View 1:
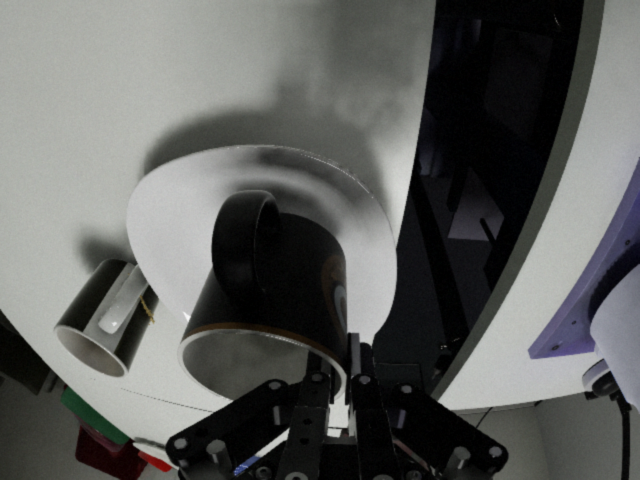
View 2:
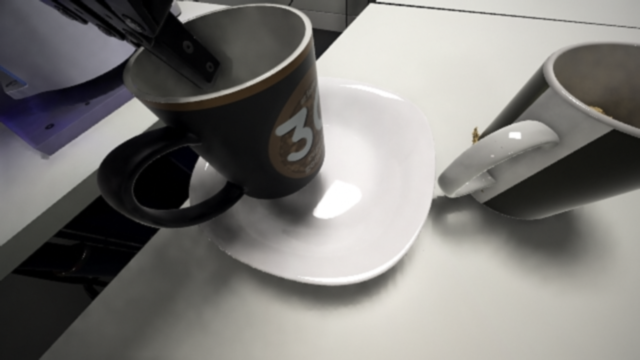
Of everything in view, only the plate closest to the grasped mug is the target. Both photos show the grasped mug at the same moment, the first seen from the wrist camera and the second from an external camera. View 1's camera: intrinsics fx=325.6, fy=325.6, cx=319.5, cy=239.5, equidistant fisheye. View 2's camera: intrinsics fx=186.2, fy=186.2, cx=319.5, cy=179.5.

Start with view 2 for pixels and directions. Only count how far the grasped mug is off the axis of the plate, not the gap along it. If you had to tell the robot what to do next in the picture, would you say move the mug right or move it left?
I'd say move it right.
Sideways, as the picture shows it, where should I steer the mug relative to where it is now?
Further right
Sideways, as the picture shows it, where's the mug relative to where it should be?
Too far left
